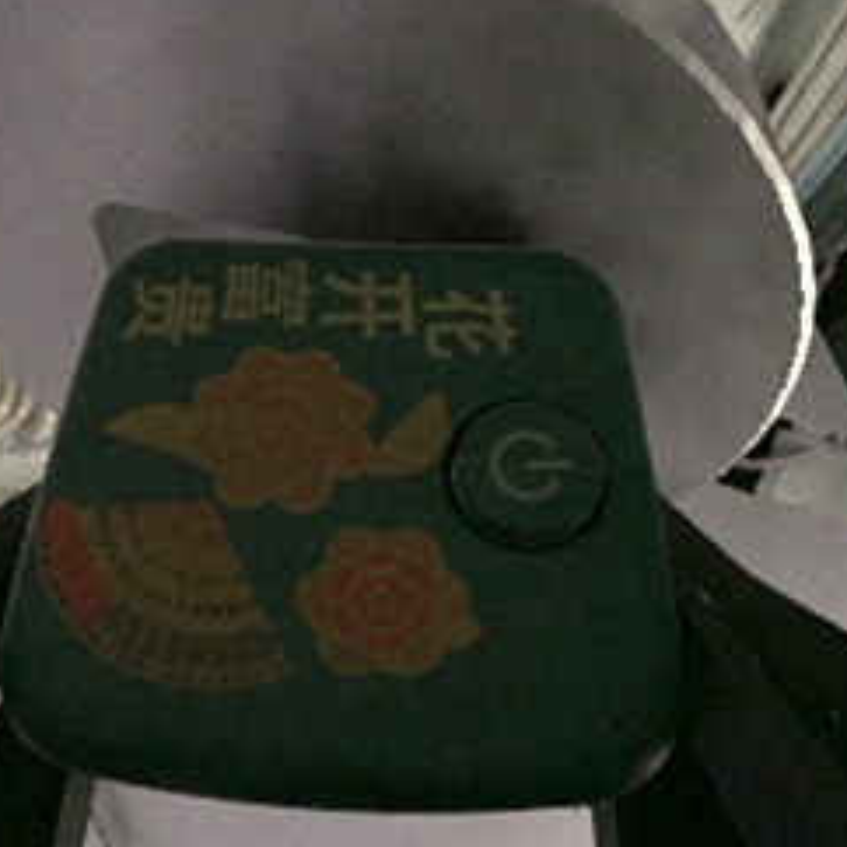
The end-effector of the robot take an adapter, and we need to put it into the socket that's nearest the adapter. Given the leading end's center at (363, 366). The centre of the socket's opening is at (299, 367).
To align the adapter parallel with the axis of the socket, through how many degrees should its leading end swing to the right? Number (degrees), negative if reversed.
10

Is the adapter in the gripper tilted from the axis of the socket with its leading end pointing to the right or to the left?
Left

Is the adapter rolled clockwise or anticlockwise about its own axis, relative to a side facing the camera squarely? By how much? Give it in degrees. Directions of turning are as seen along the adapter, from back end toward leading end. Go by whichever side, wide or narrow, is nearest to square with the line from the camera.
Anticlockwise, 2°

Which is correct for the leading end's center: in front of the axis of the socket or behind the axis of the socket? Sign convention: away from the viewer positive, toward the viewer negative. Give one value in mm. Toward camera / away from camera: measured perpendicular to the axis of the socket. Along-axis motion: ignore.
-13

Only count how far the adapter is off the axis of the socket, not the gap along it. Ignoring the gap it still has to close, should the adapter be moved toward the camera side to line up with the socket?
No

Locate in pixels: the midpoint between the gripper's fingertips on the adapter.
(356, 502)

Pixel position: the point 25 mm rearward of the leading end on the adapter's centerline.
(353, 537)

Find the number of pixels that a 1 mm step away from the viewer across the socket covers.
3.4

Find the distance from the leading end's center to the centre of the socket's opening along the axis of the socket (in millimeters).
5 mm

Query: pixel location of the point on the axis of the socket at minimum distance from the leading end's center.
(291, 392)

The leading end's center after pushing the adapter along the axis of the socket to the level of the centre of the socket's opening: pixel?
(370, 339)

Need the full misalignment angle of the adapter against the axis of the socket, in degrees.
10°
